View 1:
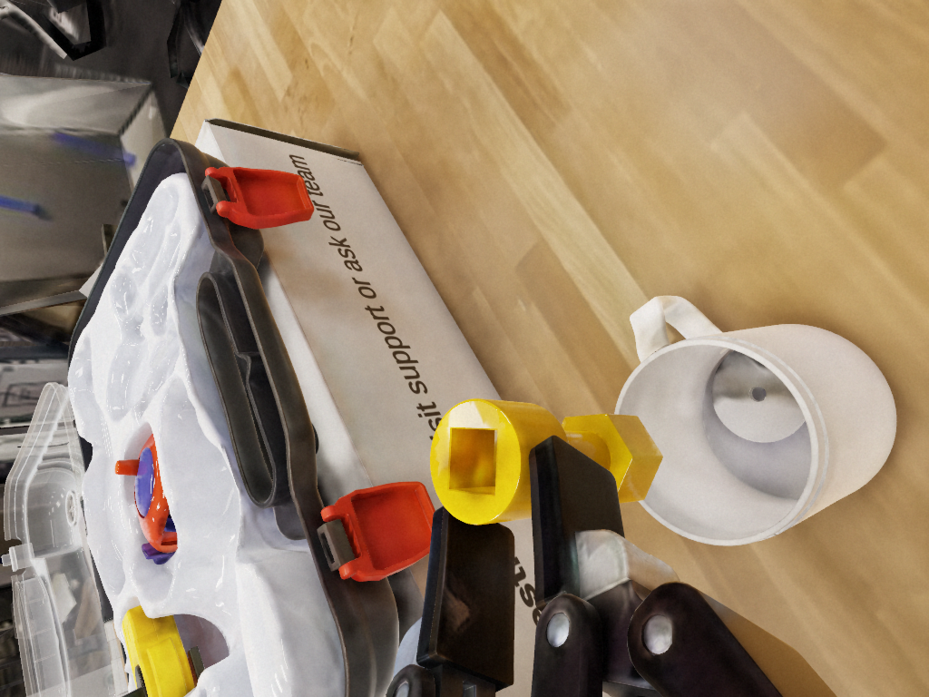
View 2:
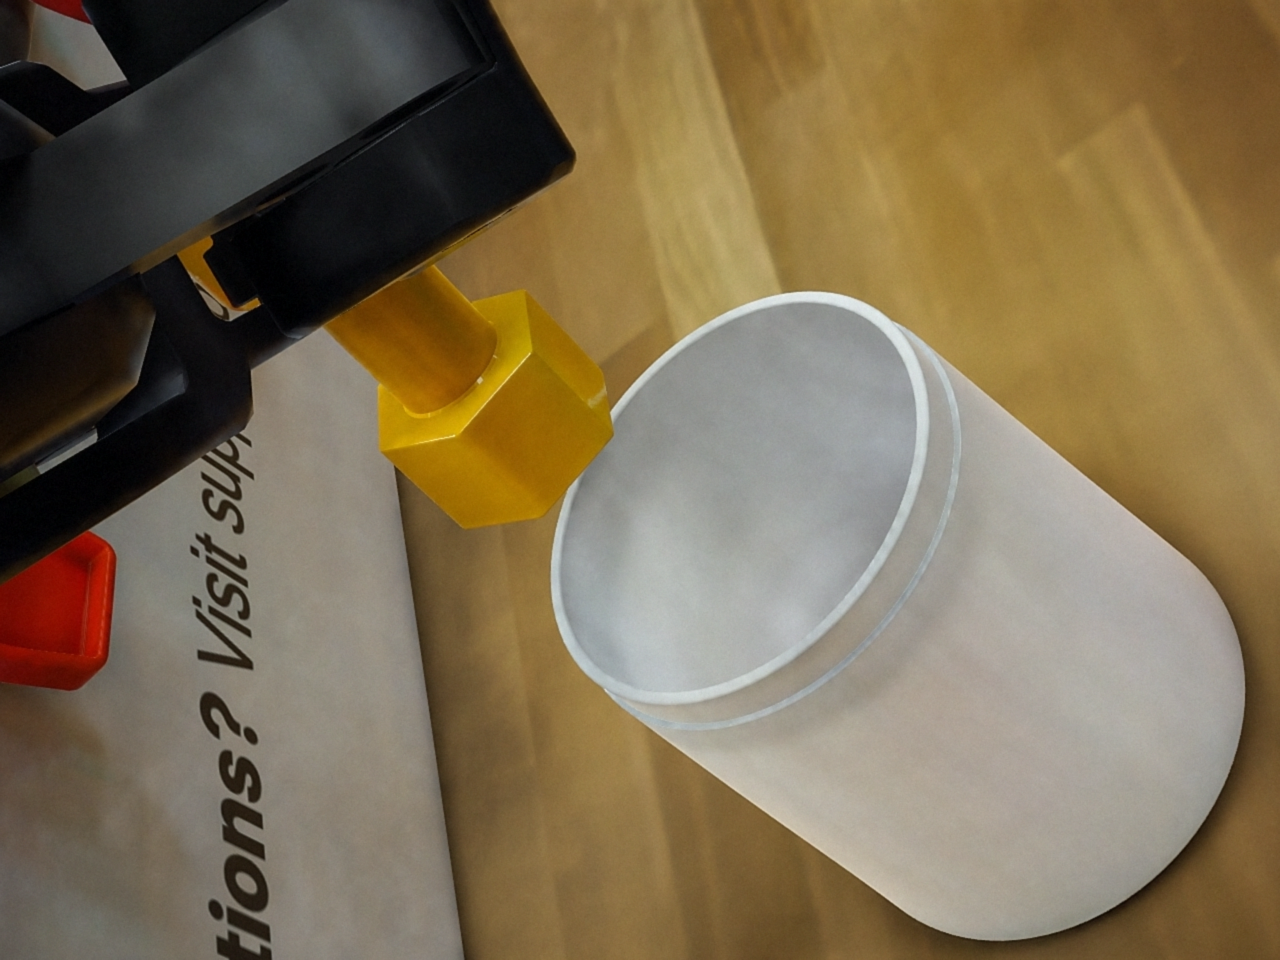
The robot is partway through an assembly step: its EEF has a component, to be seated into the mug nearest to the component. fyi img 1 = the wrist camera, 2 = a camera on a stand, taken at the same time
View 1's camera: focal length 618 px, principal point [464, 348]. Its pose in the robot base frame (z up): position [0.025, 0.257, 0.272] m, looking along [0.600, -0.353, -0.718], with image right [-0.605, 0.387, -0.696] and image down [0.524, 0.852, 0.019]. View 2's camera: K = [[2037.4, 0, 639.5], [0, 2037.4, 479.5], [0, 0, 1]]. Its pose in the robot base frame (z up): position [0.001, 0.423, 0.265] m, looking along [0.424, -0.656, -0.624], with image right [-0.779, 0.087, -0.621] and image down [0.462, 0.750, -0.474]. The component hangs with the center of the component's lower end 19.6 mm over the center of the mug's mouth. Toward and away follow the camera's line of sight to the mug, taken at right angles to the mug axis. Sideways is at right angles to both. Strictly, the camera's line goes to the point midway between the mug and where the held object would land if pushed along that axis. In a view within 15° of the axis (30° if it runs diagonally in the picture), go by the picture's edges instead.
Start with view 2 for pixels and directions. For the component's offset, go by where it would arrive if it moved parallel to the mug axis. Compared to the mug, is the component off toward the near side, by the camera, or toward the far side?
Toward the far side, 14.0 mm.
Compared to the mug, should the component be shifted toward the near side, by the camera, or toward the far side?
Toward the near side, 14.0 mm.
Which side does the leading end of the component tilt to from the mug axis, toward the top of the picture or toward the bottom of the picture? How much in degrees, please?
down, 7°
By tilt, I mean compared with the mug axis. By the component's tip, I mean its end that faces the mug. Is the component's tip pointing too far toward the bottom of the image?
Yes
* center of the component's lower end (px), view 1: [619, 458]
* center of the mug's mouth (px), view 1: [703, 441]
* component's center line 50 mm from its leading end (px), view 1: [516, 460]
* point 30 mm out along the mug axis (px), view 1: [658, 455]
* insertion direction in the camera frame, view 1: [0.70, -0.02, 0.72]
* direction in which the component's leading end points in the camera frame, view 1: [0.69, 0.12, 0.71]
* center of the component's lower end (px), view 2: [534, 450]
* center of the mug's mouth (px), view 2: [728, 489]
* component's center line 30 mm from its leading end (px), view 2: [393, 309]
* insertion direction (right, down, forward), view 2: [0.62, 0.47, 0.62]
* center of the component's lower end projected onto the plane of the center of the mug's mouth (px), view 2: [625, 517]
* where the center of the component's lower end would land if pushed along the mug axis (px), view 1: [650, 449]
